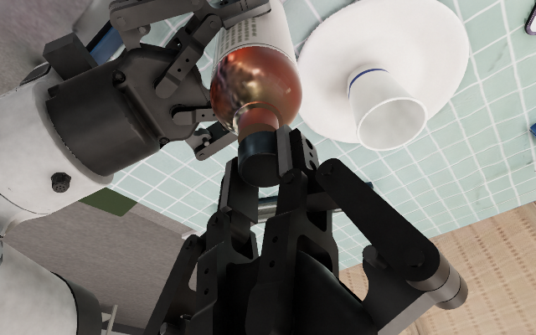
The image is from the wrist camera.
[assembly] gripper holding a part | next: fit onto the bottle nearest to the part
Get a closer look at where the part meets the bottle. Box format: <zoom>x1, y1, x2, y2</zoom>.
<zoom>210, 90, 310, 190</zoom>
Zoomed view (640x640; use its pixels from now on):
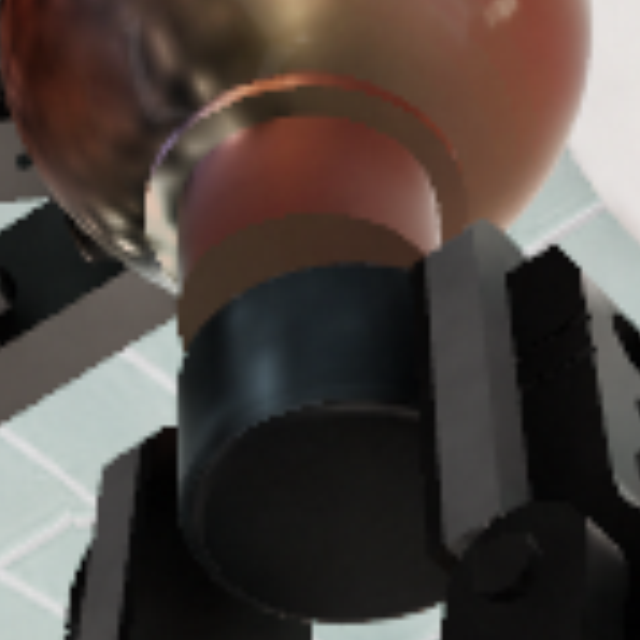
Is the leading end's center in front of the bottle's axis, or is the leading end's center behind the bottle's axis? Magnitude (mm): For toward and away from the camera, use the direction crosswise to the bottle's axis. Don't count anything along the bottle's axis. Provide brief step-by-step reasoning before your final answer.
Leading end at (346, 388), bottle at (313, 318)
Gap along the axis ≈ 6.5 mm
Pushed straight on, it lands at (342, 340)
Its miss has a component of 23.2 px away from the viewer
Scale that way ≈ 7.93 px/mm
Offset = 23.2 / 7.93 = 2.9 mm
=> 2.9 mm behind
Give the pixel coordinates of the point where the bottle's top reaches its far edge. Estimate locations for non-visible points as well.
(319, 414)
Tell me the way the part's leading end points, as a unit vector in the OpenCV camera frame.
[-0.07, -0.74, 0.67]
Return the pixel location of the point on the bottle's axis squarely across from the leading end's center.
(315, 367)
